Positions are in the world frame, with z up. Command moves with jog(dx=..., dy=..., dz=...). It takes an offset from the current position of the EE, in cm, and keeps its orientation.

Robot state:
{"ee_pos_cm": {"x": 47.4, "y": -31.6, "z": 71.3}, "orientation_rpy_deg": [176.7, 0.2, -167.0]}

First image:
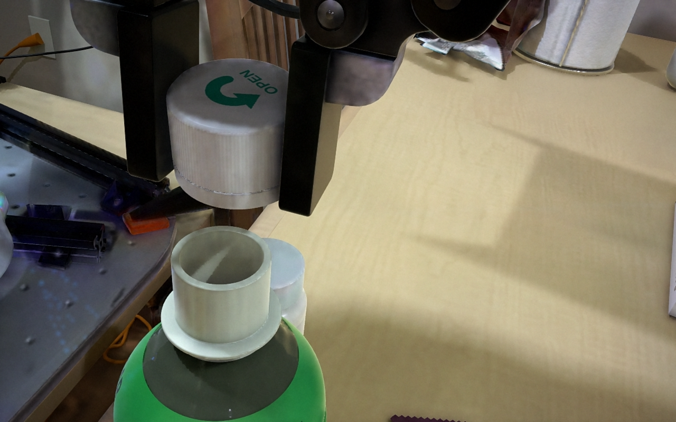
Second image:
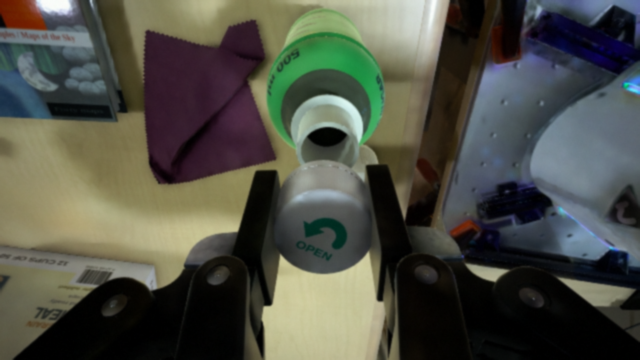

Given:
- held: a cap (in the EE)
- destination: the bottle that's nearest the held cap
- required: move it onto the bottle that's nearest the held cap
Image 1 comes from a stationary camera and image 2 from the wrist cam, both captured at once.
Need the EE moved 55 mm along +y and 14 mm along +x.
jog(dx=1.4, dy=5.5, dz=0.0)
